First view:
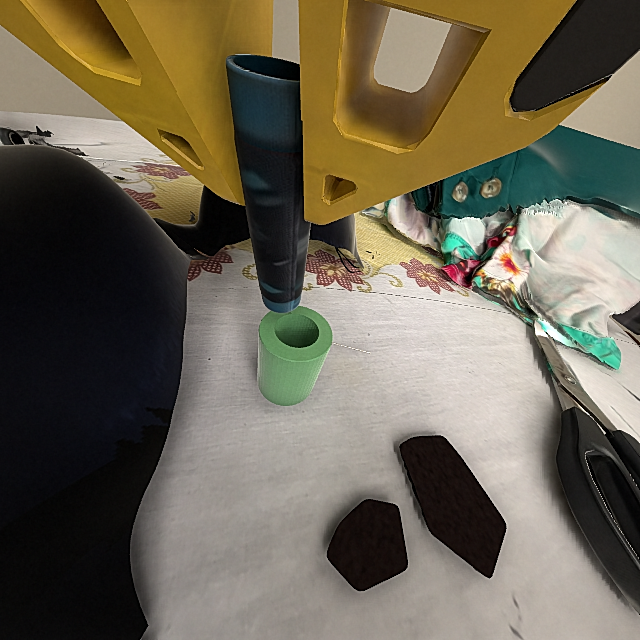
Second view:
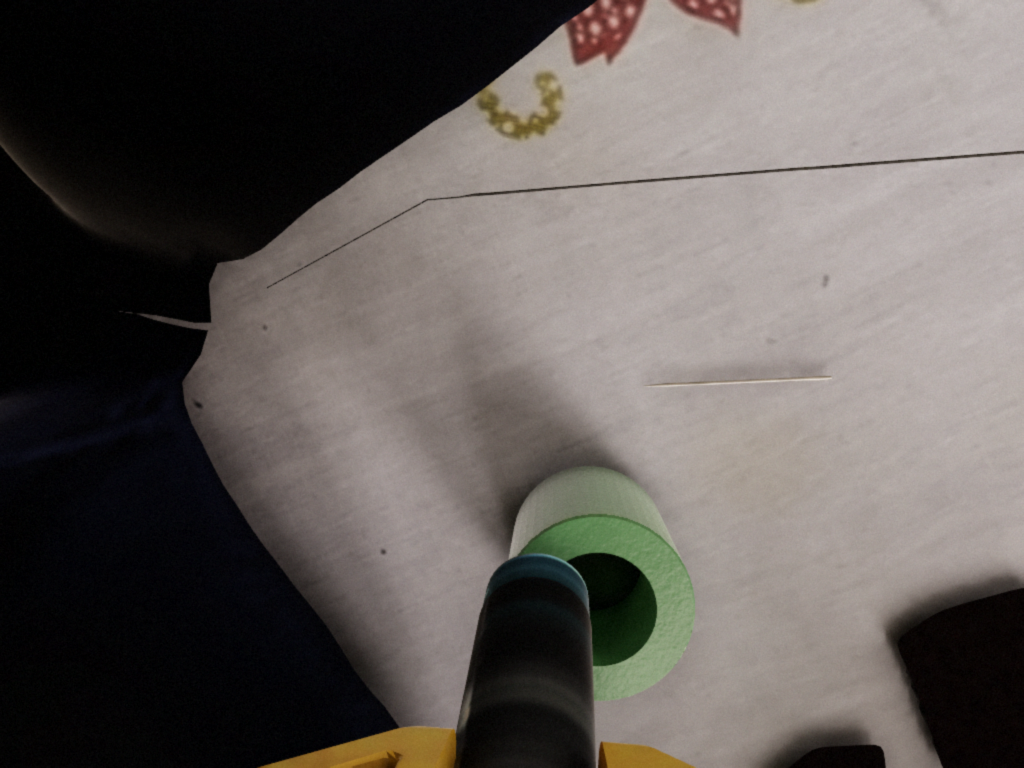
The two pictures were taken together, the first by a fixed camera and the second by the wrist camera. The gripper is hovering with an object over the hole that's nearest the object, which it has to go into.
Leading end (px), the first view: (281, 297)
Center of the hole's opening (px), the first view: (297, 329)
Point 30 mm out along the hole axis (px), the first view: (311, 264)
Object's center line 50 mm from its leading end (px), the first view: (278, 132)
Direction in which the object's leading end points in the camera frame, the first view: [-0.14, 0.52, 0.84]
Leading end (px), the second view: (537, 597)
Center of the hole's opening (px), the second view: (598, 609)
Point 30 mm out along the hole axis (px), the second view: (610, 697)
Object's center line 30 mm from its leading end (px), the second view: (524, 749)
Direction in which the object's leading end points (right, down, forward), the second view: [0.07, -0.34, 0.94]
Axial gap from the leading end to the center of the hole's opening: 9 mm
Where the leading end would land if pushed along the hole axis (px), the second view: (538, 576)
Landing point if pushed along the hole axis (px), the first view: (279, 314)
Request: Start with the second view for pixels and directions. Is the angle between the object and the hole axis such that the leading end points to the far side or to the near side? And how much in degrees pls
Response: Near side, 14 degrees
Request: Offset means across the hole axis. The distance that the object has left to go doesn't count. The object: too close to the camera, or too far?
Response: Too close
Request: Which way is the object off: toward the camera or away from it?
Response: Toward the camera, 6 mm.
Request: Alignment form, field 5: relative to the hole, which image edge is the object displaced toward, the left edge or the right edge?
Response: Left edge
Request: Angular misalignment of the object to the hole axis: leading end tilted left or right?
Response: Right
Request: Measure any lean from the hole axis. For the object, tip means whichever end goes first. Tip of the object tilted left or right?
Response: Right
